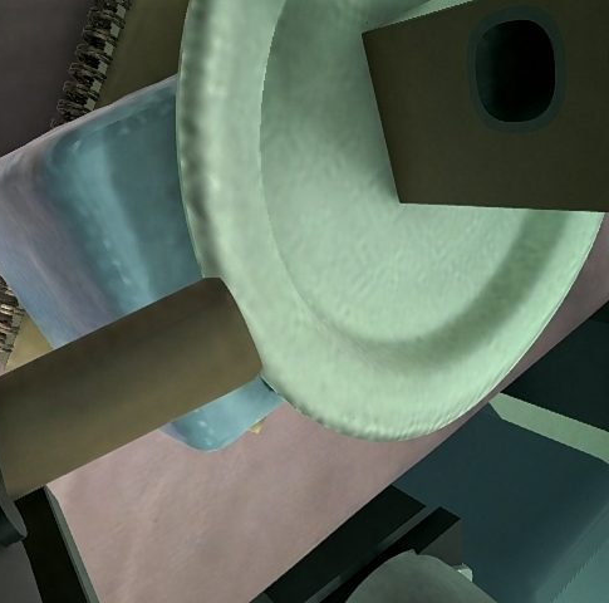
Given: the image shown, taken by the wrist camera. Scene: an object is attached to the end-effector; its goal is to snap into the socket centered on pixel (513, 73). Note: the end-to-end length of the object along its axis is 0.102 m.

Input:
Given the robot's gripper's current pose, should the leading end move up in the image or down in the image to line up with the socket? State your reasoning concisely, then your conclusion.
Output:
Leading end at [240, 323], socket at [513, 73]
Gap along the axis ≈ 86.9 mm
Pushed straight in, it lands at [543, 116]
Its miss has a component of 52.1 px down in the image
Scale that way ≈ 4.59 px/mm
Offset = 52.1 / 4.59 = 11.4 mm
Answer: Up
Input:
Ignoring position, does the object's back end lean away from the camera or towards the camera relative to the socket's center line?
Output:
Away
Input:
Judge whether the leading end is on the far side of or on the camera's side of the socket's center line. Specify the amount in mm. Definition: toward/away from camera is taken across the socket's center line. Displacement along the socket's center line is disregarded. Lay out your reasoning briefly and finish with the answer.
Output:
Leading end at [240, 323], socket at [513, 73]
Gap along the axis ≈ 86.9 mm
Pushed straight in, it lands at [543, 116]
Its miss has a component of 2.0 px towards the camera
Scale that way ≈ 4.69 px/mm
Offset = 2.0 / 4.69 = 0.4 mm
Answer: 0.4 mm to the camera's side
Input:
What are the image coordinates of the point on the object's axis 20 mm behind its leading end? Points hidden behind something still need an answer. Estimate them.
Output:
[125, 380]
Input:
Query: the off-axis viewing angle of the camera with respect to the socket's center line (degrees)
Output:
33
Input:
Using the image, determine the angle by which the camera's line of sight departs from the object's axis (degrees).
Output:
84
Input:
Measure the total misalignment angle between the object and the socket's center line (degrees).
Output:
19
